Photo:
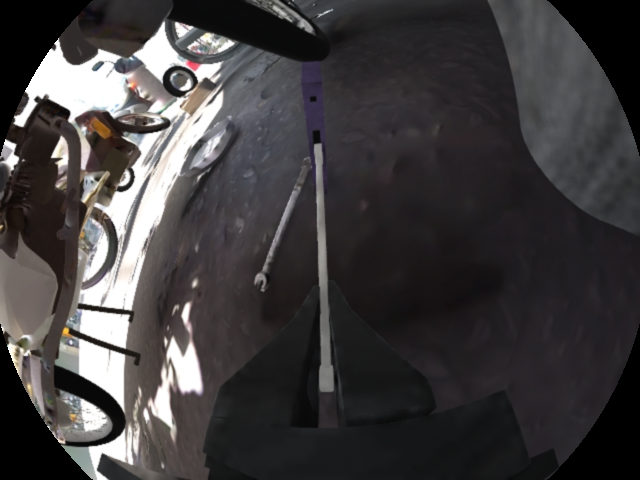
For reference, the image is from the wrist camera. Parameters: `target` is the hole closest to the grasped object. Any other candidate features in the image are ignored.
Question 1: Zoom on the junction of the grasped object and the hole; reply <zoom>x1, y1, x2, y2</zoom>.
<zoom>270, 120, 390, 240</zoom>
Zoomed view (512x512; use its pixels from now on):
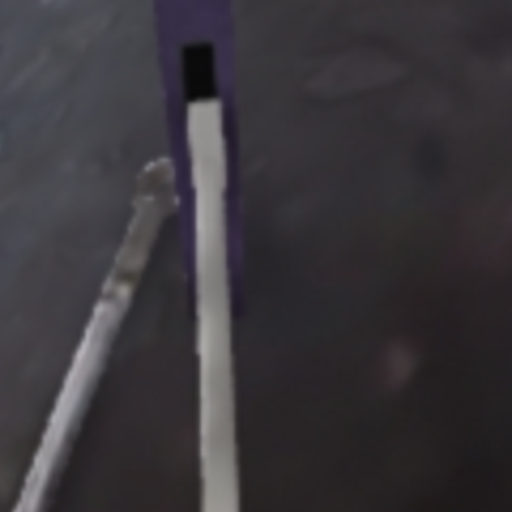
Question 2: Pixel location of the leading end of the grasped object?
(206, 117)
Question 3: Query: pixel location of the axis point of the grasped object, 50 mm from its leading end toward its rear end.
(215, 343)
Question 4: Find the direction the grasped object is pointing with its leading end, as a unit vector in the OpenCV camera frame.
[-0.03, -0.89, 0.46]
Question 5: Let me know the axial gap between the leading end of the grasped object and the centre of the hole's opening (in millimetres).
6 mm
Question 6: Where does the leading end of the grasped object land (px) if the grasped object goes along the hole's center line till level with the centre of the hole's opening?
(205, 96)
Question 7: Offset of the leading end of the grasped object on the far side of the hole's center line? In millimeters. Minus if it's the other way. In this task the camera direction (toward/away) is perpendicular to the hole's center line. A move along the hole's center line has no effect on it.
4
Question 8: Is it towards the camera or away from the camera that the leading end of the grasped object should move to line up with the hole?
Towards
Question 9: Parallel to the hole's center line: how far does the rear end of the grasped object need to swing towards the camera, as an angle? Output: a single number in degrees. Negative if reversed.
-2
